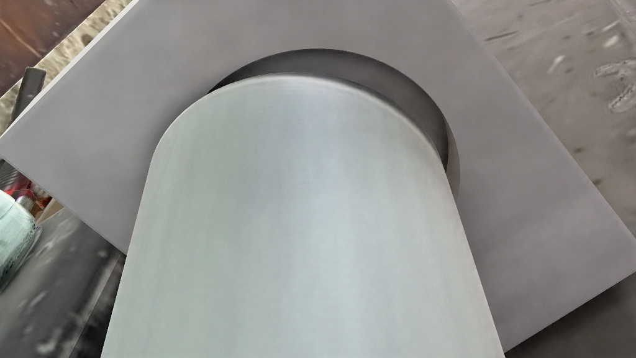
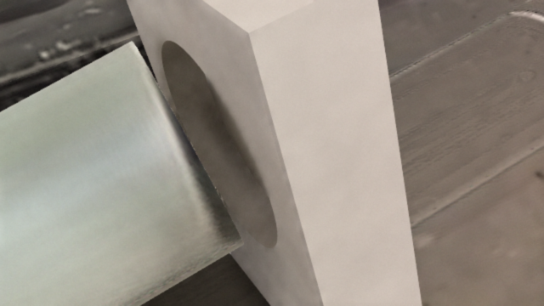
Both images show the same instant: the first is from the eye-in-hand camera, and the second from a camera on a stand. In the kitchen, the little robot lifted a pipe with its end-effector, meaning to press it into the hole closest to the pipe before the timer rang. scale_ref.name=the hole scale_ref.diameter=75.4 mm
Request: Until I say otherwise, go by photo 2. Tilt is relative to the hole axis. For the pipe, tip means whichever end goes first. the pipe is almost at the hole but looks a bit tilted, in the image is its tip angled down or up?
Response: its tip is angled up.
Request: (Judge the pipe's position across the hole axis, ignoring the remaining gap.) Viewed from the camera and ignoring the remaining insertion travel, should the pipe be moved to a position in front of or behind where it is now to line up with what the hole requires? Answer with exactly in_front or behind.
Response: in_front
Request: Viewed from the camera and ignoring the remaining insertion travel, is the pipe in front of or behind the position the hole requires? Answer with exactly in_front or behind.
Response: behind
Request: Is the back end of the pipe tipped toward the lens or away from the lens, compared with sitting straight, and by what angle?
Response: Away from the lens, 9°
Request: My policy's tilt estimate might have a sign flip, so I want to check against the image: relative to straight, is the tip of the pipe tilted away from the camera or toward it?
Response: The tip is tilted toward the camera.
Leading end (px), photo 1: (297, 201)
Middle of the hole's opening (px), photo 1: (317, 187)
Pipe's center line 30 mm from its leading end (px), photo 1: (300, 289)
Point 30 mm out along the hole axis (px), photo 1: (323, 254)
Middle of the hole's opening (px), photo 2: (216, 147)
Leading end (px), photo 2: (190, 142)
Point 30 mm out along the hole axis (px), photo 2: (133, 190)
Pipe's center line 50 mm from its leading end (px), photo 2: (51, 220)
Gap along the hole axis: 7 mm
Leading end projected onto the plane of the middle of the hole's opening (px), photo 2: (208, 133)
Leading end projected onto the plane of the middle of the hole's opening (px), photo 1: (297, 187)
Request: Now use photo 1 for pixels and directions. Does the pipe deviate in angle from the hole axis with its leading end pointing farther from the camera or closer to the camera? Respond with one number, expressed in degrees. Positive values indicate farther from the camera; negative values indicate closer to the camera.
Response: -9
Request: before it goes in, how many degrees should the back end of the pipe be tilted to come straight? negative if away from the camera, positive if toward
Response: +9°
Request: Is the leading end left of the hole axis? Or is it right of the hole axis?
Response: Left
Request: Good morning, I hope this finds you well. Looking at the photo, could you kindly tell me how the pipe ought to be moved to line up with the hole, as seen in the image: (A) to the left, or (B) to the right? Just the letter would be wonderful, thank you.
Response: B
